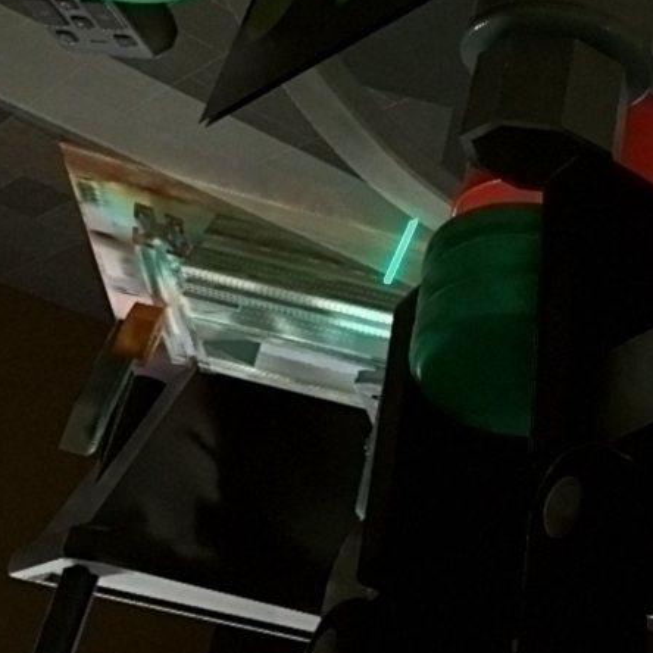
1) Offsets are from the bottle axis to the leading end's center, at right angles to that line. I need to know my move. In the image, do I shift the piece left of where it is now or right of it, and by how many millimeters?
Left of it, 0.9 mm
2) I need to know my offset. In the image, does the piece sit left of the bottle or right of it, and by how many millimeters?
Right of it, 0.9 mm
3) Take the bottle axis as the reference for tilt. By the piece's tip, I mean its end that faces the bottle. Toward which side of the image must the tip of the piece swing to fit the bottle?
Right
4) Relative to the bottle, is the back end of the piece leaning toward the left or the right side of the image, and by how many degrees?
Toward the right side, 5 degrees
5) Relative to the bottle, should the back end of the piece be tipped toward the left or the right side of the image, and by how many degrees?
Toward the left side, 5 degrees
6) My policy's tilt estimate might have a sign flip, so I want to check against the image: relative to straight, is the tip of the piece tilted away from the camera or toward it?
The tip is tilted away from the camera.
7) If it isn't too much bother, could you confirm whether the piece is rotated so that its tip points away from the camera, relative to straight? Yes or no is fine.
Yes
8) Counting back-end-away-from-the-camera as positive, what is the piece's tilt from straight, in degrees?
-17 degrees
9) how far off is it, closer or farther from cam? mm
farther, 9.4 mm
